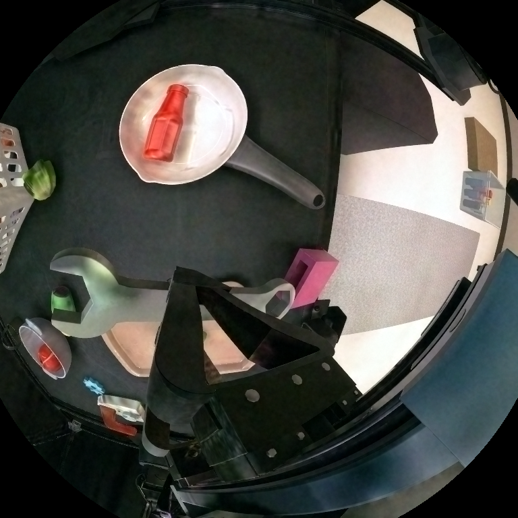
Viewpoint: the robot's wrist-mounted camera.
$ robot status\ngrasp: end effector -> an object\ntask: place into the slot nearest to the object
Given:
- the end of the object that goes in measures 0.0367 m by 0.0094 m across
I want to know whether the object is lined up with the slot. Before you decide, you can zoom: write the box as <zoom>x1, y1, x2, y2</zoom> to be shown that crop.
<zoom>130, 160, 350, 380</zoom>
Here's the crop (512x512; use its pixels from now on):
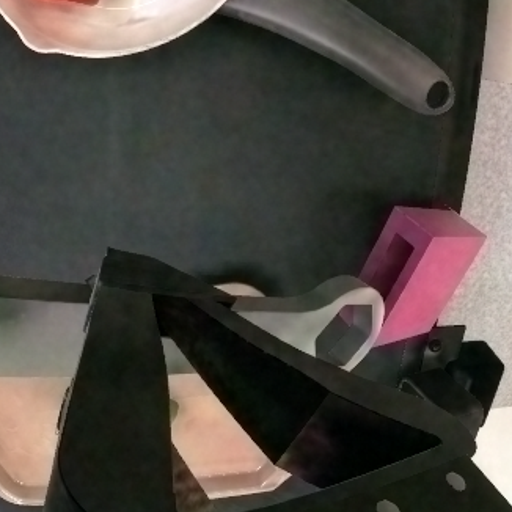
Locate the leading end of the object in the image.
[369, 328]
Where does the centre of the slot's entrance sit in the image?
[383, 280]
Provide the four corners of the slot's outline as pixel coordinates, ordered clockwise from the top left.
[396, 232], [414, 247], [370, 326], [354, 309]
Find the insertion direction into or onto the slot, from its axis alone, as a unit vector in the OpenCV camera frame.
[0.75, 0.01, 0.67]
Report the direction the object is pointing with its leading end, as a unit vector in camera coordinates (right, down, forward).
[0.71, 0.13, 0.69]
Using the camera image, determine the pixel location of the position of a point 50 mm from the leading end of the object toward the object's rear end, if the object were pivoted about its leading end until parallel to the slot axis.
[257, 351]
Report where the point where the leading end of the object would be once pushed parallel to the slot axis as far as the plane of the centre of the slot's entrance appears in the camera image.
[388, 324]
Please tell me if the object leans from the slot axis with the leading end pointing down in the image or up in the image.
Down
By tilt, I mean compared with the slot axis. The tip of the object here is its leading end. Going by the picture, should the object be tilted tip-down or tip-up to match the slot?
tip-up
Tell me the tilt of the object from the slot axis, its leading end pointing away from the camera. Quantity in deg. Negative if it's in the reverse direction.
4
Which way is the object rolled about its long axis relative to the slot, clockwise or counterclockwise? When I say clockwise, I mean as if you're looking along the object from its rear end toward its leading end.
Counterclockwise
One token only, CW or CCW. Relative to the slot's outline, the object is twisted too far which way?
CCW
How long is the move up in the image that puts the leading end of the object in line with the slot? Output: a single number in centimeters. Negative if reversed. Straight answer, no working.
1.68
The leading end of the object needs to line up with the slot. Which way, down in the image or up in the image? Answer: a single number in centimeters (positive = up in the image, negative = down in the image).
1.68
